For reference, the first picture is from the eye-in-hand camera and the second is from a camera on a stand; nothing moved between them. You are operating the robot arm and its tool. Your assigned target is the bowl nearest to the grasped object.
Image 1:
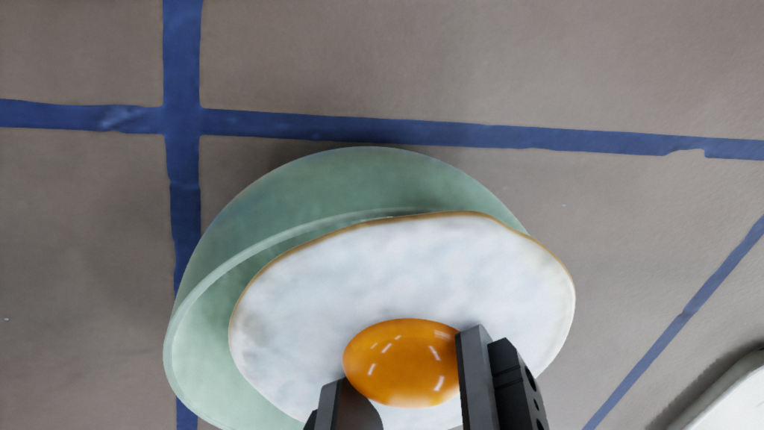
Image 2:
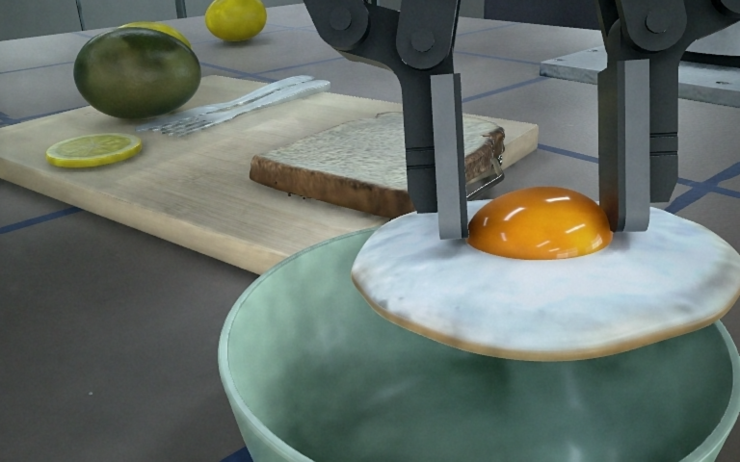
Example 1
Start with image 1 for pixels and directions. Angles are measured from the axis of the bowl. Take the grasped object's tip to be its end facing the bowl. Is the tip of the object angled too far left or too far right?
Too far right
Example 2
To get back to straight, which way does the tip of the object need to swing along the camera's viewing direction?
Toward the camera
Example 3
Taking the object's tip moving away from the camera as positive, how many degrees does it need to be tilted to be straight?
-3.6°
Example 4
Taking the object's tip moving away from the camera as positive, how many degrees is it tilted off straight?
3.6°
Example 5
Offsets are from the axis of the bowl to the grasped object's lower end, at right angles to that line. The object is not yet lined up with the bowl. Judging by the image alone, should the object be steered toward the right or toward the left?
Toward the left
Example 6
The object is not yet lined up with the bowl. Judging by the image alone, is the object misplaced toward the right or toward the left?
Toward the right
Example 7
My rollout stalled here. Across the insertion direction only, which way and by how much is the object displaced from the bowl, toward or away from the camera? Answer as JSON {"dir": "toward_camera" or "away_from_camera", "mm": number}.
{"dir": "toward_camera", "mm": 17.3}
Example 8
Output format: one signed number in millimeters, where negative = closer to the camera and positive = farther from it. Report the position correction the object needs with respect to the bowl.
17.3
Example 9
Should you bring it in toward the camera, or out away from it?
Out away from it
